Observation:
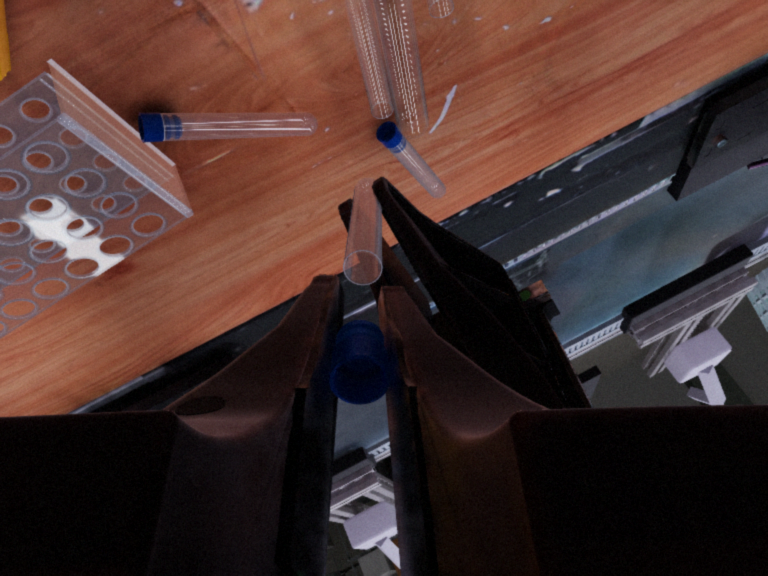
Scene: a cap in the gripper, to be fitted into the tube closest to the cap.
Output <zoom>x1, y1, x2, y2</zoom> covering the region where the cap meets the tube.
<zoom>250, 190, 510, 450</zoom>
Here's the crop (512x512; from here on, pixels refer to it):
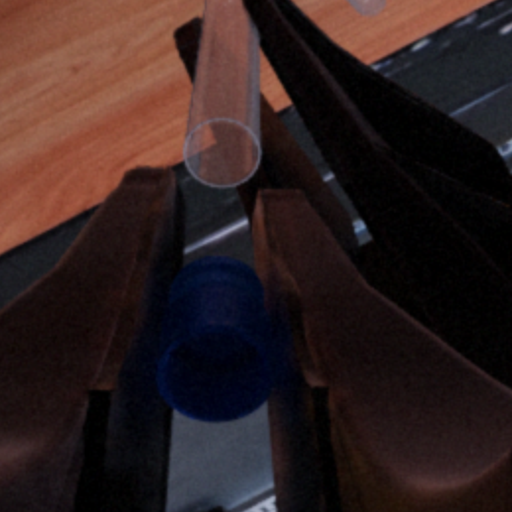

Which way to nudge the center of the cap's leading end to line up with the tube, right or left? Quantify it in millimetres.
Left, 0.5 mm

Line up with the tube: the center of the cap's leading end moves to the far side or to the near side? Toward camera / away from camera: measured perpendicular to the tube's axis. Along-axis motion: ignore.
Far side

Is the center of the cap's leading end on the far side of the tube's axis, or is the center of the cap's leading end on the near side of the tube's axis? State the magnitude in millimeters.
Near side, 4.9 mm
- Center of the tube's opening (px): (221,153)
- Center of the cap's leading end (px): (216,288)
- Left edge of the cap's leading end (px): (170,286)
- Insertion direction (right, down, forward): [0.00, -0.48, 0.88]
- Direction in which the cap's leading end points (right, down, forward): [-0.03, -0.48, 0.88]
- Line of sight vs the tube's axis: 27°
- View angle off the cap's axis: 33°
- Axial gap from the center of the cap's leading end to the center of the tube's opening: 45.5 mm
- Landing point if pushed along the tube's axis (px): (227,125)
